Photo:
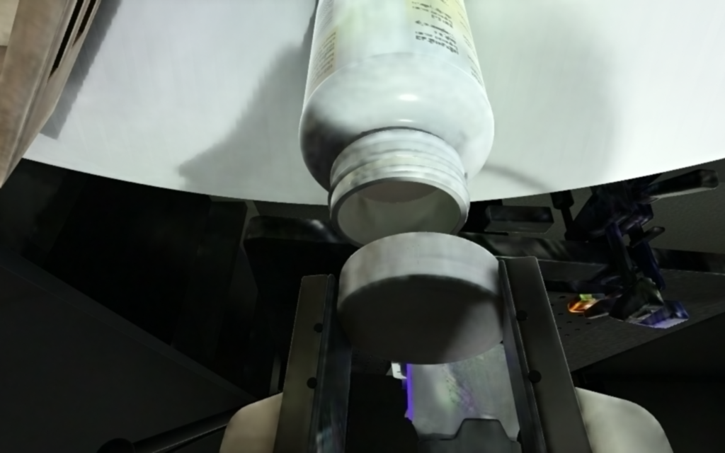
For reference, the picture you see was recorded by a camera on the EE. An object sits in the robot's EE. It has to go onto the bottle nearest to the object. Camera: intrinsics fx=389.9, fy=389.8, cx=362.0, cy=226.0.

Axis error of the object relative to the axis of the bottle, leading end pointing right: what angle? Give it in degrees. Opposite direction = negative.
2
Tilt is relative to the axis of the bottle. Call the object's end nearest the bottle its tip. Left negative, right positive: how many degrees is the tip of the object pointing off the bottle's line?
2°
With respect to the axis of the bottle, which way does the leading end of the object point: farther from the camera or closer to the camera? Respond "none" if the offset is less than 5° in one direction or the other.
farther
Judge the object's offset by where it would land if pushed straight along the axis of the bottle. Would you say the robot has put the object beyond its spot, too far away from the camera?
Yes
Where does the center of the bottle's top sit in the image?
(398, 220)
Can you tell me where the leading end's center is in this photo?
(420, 286)
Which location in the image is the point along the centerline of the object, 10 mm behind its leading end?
(421, 322)
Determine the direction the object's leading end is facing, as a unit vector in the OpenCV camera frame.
[0.07, -0.72, 0.69]
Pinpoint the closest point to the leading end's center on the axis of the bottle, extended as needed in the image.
(400, 275)
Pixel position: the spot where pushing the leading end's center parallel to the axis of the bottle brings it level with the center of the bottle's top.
(415, 233)
